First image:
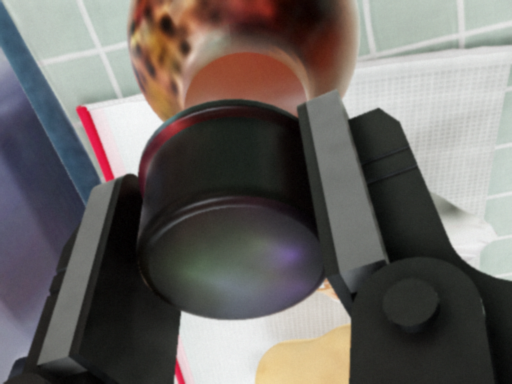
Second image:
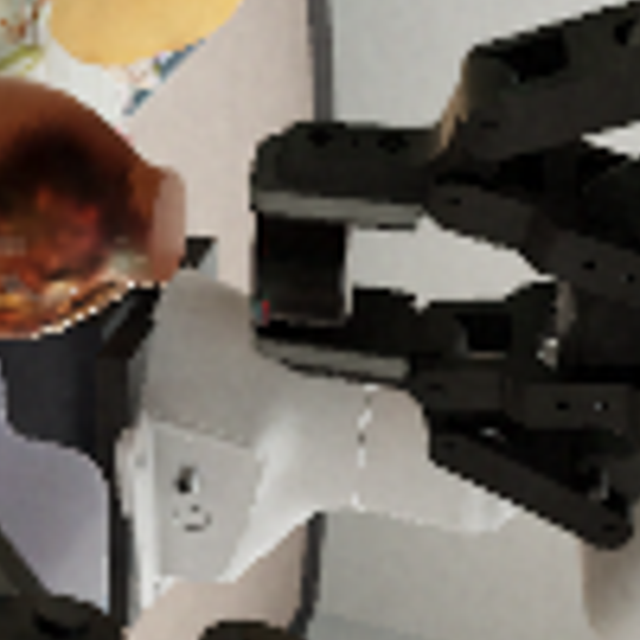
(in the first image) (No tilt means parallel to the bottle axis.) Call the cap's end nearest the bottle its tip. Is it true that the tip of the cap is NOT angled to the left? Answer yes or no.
no
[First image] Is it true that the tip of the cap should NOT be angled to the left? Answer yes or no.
yes
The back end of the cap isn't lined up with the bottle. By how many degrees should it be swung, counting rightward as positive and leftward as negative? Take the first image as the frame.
-2°
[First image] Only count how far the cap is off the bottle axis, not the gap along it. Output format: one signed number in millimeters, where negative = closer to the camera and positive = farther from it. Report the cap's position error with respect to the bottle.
2
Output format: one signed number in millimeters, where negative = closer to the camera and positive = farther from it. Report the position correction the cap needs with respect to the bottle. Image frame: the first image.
-2
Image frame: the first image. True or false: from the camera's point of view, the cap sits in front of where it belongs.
False
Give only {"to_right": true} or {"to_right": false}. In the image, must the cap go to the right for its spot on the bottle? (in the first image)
{"to_right": true}
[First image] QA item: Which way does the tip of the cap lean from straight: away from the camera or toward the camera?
The tip leans 7° toward the camera.
